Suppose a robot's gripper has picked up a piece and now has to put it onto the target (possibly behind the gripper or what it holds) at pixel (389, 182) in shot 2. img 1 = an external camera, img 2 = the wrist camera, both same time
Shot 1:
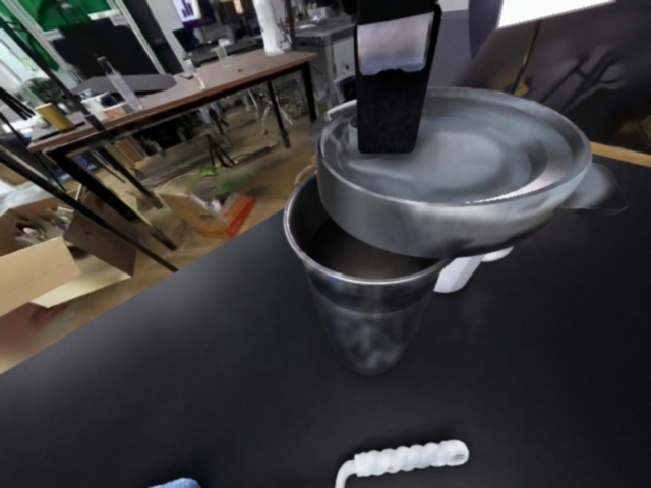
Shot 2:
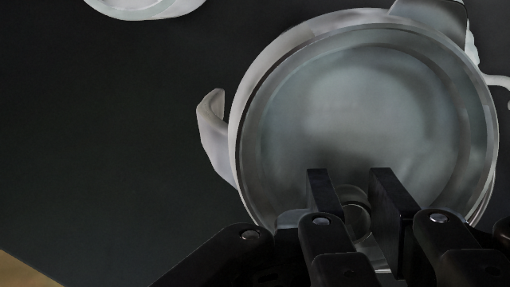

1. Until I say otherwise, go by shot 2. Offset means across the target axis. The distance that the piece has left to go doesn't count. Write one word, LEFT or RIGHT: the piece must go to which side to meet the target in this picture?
RIGHT

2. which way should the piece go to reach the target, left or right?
right

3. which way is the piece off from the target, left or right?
left

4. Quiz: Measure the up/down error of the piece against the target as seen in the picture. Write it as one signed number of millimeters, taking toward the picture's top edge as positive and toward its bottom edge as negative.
+19.9 mm

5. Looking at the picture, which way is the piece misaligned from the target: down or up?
Up

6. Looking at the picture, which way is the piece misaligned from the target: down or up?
Up
